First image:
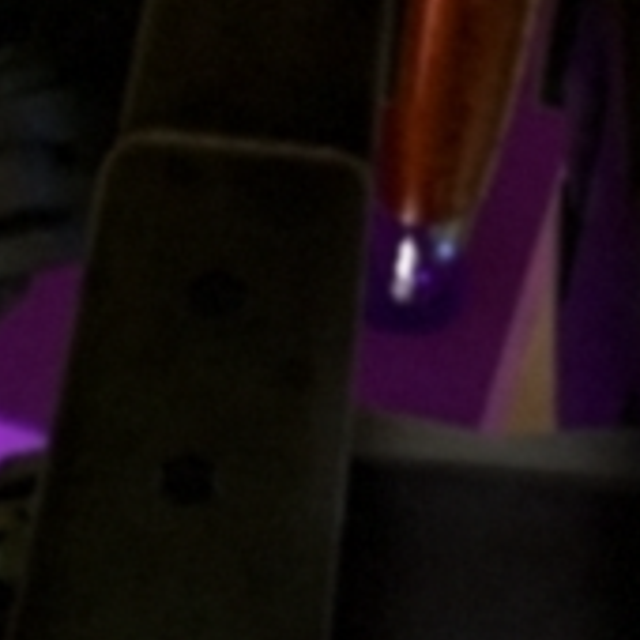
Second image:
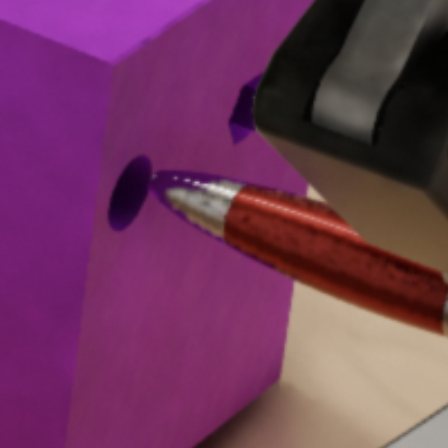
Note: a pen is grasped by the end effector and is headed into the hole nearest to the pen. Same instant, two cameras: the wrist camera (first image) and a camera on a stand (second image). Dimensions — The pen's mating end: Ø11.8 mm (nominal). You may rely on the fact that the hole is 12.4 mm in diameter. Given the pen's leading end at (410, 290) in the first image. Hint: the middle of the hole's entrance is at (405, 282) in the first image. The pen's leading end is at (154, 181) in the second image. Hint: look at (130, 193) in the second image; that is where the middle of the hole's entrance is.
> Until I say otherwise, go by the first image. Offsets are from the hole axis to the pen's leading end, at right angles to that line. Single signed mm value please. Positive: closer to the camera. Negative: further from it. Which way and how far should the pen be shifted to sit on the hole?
-5
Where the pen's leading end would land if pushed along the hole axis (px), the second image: (128, 171)
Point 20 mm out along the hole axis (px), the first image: (426, 135)
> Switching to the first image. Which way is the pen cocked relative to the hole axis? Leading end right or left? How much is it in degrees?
0 deg
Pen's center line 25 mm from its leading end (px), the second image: (296, 237)
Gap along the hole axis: 5 mm
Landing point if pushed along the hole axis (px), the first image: (405, 321)
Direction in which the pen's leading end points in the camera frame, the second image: [-0.84, -0.33, 0.43]
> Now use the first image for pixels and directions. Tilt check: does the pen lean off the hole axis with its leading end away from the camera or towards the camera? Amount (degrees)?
1 deg away
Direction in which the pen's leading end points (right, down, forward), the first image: [-0.06, 0.67, 0.74]
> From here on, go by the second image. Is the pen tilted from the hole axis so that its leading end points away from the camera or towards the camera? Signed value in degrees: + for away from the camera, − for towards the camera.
1
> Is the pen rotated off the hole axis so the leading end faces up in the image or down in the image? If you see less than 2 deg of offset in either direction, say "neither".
neither
